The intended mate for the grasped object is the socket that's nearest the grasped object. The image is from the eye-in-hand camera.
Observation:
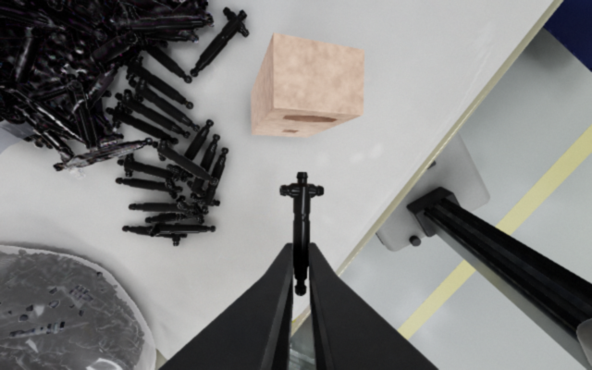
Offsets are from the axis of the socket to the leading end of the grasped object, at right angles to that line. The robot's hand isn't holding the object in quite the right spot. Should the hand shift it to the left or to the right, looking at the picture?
It should shift it to the right.
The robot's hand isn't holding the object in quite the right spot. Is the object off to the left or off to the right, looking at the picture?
It's off to the left.
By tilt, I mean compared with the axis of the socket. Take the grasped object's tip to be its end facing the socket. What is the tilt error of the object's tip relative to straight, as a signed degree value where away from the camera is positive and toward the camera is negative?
+4°
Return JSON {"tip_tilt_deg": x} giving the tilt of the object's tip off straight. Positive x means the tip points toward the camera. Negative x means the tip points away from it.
{"tip_tilt_deg": -4}
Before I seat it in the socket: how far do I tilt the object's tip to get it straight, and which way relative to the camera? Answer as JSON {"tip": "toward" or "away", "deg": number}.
{"tip": "toward", "deg": 4}
